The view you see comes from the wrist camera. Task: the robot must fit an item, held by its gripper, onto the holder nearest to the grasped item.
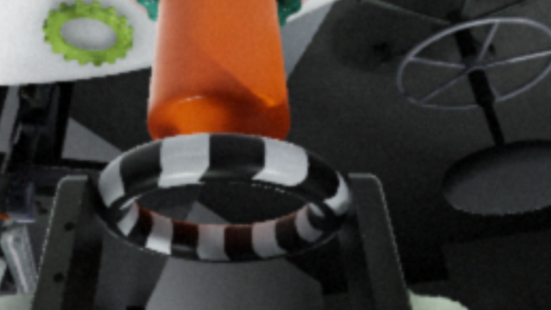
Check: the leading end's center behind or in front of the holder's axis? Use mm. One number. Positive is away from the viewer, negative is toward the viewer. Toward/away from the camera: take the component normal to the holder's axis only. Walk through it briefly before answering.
Leading end at (219, 187), holder at (218, 135)
Gap along the axis ≈ 19.7 mm
Pushed straight on, it lands at (218, 118)
Its miss has a component of 17.1 px toward the viewer
Scale that way ≈ 1.87 px/mm
Offset = 17.1 / 1.87 = 9.1 mm
Answer: -9.1
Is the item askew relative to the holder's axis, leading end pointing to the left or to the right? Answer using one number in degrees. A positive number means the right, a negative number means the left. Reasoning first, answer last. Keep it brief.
Leading end at (219, 187)
10 mm back along its center line: (219, 226)
If it were straight, that would be at (219, 226)
The difference has a component of 0.3 px to the left
At about 4.26 px/mm, that's 0.3 / 4.26 = 0.1 mm
Its rear end leans asin(0.1 / 10) = 1° that way, so its leading end points to the right
Answer: 1
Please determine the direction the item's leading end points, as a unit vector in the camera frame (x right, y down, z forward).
[0.03, -0.81, 0.59]
